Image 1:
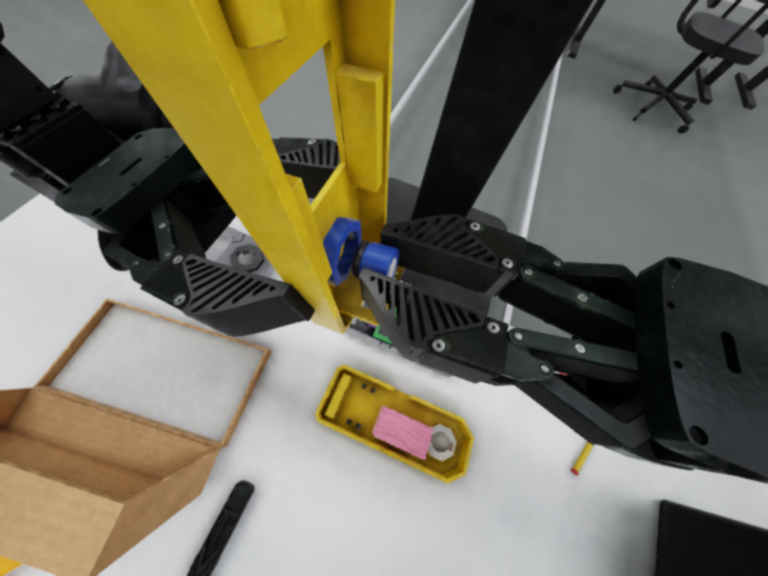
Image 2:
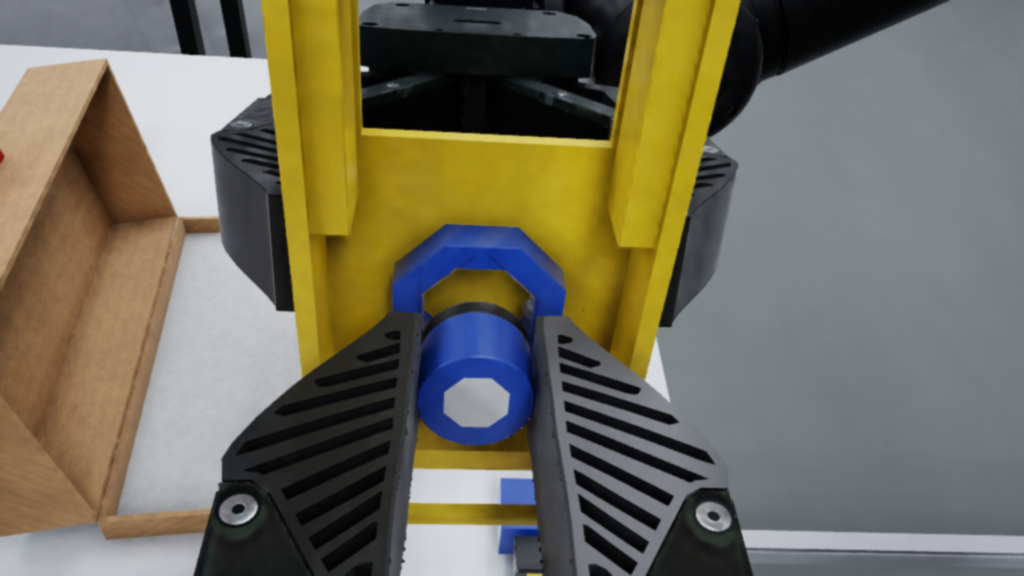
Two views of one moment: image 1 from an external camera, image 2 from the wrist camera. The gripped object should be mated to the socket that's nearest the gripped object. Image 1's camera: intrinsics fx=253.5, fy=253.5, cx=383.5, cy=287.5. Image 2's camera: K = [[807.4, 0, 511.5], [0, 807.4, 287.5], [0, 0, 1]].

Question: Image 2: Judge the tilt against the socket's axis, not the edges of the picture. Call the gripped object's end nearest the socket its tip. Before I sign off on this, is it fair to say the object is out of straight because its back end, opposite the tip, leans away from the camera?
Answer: No

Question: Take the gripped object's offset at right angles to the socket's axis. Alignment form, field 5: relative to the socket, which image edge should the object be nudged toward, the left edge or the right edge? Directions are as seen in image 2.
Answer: Right edge
